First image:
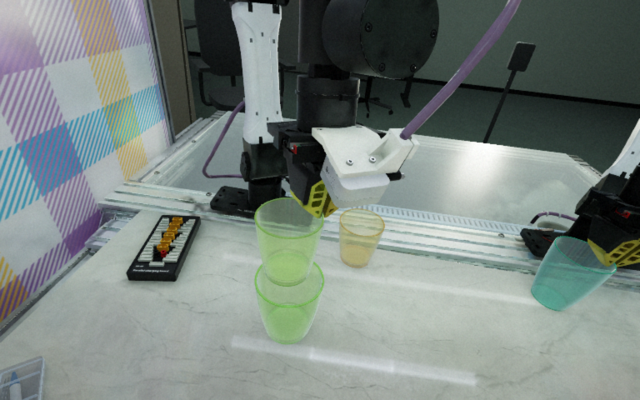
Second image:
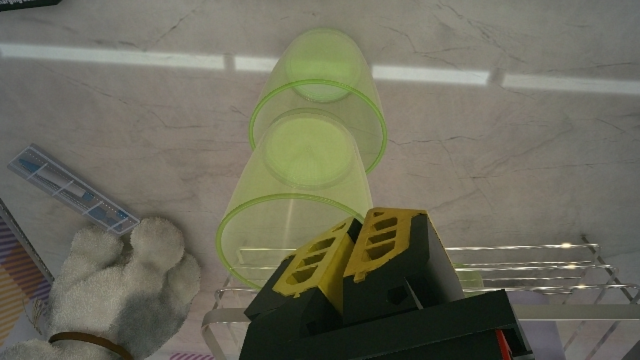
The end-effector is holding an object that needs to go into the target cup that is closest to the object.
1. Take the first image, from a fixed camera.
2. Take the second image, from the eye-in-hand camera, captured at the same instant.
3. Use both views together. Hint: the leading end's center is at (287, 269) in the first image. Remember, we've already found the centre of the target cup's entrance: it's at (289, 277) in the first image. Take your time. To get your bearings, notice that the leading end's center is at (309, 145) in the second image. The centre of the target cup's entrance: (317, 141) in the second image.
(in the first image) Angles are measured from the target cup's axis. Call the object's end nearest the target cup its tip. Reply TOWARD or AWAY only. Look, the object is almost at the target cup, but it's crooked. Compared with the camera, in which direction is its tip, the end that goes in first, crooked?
TOWARD
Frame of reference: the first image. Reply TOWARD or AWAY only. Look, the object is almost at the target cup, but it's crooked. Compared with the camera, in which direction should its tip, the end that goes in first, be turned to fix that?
AWAY
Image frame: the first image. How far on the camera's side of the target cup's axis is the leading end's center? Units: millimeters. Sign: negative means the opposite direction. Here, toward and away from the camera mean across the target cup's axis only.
-4.1
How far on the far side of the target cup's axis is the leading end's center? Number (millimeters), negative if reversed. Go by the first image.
4.1
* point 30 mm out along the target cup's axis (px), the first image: (290, 259)
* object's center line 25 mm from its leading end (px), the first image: (288, 254)
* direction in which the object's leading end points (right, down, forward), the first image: [-0.09, 0.84, 0.53]
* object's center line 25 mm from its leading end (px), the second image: (306, 174)
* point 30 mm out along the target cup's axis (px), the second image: (314, 175)
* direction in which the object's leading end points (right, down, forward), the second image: [0.05, -0.67, 0.74]
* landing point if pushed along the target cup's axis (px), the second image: (310, 136)
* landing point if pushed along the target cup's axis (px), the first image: (287, 275)
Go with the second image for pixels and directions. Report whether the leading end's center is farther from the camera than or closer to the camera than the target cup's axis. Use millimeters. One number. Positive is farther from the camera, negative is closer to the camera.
-3.3
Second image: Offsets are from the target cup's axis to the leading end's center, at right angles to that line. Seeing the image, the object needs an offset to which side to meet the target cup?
The right
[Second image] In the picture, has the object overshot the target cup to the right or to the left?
It has overshot to the left.
